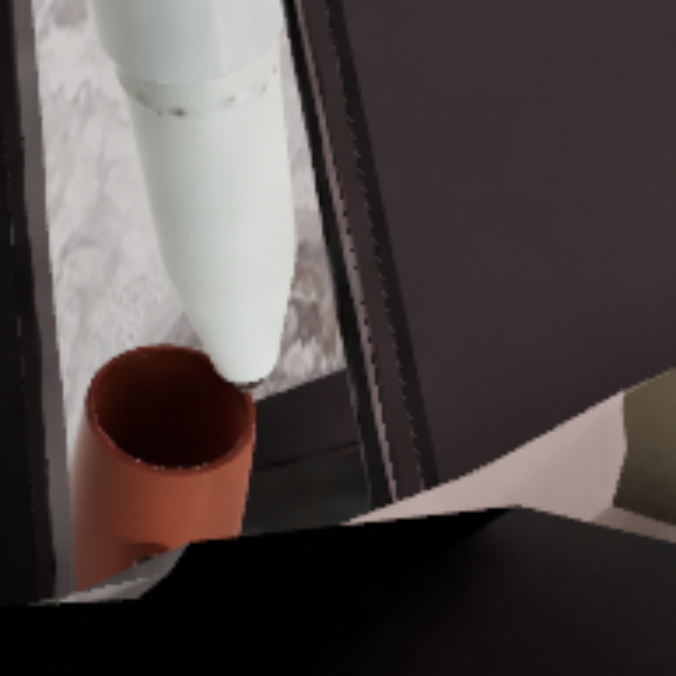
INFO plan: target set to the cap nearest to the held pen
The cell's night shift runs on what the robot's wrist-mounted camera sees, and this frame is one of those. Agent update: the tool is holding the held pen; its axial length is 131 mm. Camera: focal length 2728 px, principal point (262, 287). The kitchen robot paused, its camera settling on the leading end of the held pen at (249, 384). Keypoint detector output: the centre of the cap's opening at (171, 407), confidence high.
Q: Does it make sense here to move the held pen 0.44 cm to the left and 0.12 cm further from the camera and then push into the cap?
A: No. Swing the held pen's back end 13.0° to the right and 5.7° further from the camera, pivoting on its leading end. Then make that move, and push it straight in.
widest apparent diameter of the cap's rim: 152 px
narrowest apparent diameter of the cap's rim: 114 px
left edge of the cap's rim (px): (96, 392)
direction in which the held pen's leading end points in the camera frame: [0.09, 0.63, 0.77]
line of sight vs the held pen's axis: 37.6°

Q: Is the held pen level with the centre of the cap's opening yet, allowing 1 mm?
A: no
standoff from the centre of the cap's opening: 0.49 cm
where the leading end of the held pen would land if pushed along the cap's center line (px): (238, 436)
